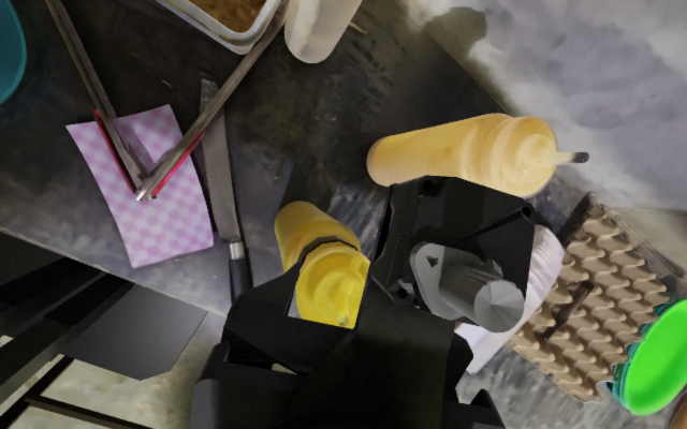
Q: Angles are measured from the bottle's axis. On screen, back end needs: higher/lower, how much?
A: Lower, 4°

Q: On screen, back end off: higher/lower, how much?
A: Higher, 4°

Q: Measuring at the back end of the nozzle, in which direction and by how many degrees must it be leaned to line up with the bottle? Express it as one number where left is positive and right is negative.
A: -10°

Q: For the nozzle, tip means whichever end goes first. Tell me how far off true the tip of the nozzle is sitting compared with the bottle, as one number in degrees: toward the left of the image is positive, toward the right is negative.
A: -10°

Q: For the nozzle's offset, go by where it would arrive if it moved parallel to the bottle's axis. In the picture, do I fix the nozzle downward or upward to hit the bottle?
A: Fix it upward in the picture.
